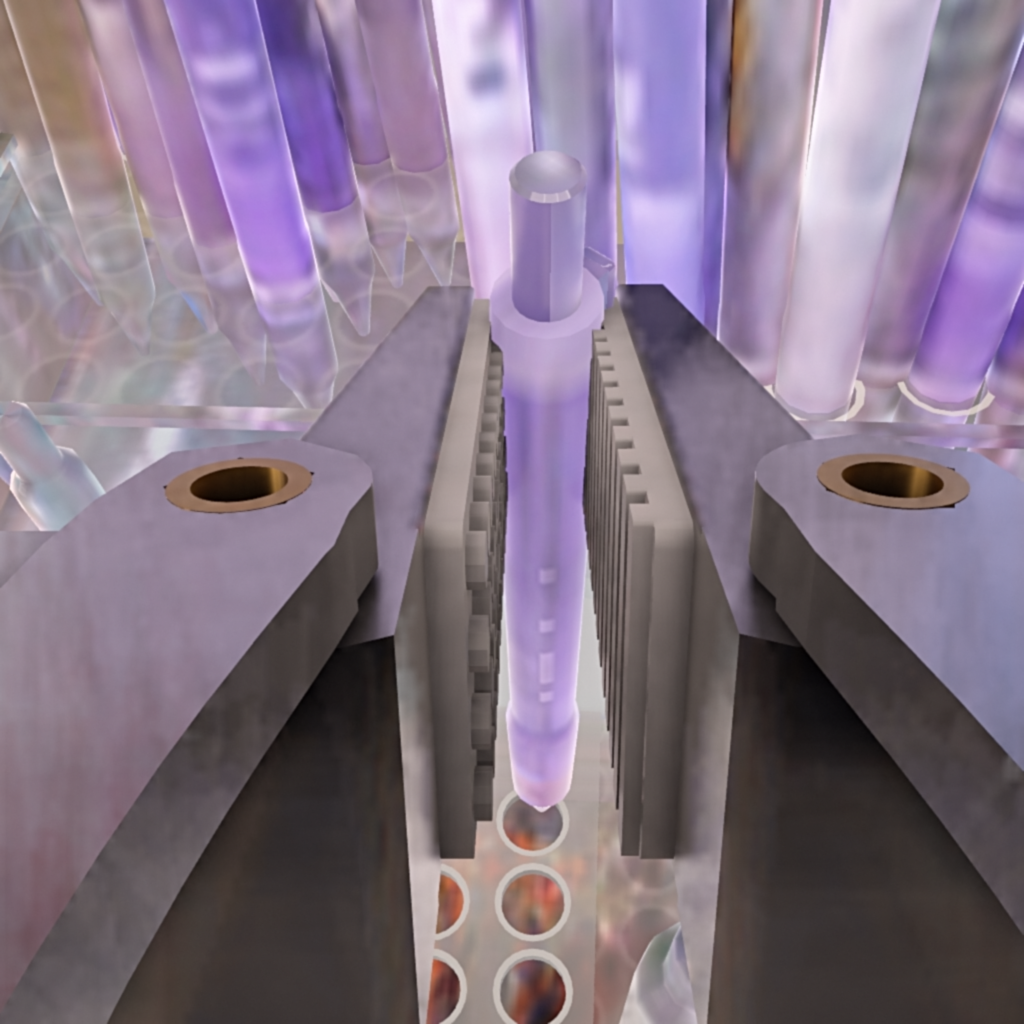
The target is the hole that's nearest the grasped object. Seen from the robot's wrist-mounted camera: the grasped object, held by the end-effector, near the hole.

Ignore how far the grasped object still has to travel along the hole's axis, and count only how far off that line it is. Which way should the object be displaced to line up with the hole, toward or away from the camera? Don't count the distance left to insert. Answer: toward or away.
toward
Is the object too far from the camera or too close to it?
Too far from the camera, by 1.9 mm.
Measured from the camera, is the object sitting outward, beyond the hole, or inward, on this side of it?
Outward
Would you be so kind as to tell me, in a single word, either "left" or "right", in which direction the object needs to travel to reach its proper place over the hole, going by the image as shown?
left
